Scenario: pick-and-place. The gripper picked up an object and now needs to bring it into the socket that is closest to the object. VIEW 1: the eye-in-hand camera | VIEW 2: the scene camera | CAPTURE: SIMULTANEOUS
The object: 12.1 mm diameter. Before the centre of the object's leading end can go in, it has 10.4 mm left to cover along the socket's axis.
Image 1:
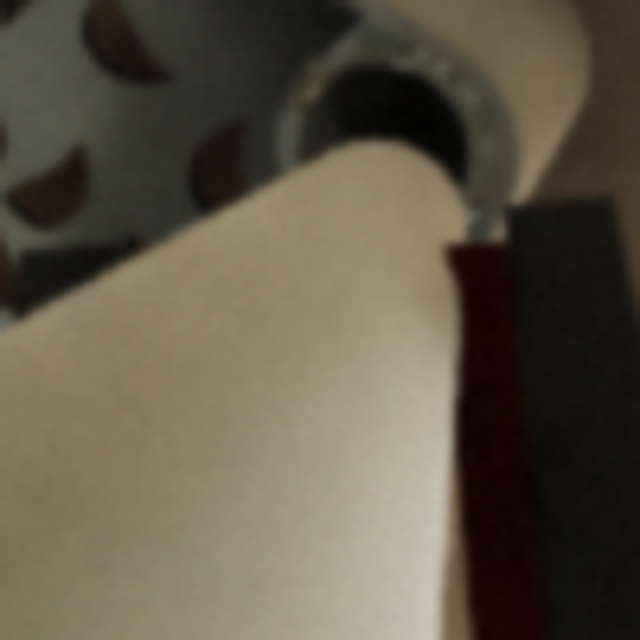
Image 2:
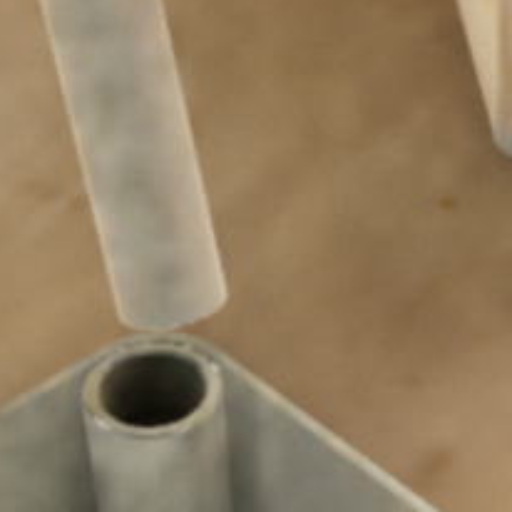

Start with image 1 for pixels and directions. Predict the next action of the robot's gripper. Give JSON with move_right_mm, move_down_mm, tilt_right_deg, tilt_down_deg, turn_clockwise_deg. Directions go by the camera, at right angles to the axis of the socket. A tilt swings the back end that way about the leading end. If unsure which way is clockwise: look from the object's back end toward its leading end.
{"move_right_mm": -2.7, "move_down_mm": -2.4, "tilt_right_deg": -13, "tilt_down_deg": 15, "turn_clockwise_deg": 0}
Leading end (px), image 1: (376, 228)
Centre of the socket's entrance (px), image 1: (381, 149)
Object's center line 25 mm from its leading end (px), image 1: (362, 249)
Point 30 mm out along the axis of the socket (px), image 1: (248, 277)
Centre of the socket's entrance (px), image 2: (151, 387)
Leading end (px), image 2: (173, 308)
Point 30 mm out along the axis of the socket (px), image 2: (128, 175)
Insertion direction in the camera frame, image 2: [0.12, 0.76, 0.64]
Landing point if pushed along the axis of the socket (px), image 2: (180, 377)
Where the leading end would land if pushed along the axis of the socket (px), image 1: (417, 186)
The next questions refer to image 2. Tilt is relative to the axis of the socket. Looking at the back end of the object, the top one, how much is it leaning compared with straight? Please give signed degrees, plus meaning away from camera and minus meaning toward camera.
+19°
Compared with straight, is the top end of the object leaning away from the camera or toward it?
Away
